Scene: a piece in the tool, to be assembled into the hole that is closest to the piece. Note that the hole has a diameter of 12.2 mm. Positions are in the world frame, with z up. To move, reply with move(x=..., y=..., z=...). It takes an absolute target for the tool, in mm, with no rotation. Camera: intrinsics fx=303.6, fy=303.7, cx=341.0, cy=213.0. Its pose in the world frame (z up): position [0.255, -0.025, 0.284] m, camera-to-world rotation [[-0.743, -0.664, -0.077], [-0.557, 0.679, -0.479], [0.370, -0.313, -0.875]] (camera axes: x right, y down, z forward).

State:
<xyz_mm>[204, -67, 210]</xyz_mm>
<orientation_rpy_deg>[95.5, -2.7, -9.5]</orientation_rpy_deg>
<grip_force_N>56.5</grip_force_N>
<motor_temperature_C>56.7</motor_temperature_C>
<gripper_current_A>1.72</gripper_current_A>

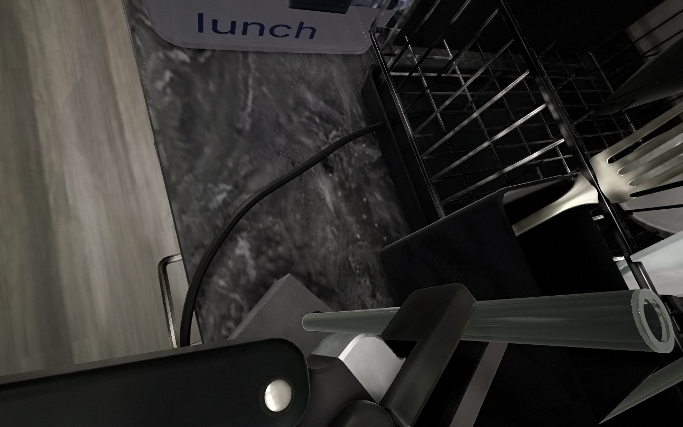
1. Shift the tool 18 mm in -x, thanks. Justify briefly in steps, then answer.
Now at [204, -67, 210]
Move by [-18, 0, 0]
x: 204 - 18 = 186
y: -67 + 0 = -67
z: 210 + 0 = 210
=> move(x=186, y=-67, z=210)

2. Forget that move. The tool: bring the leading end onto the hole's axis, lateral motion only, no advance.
move(x=200, y=-71, z=210)

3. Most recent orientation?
[95.5, -2.7, -9.5]
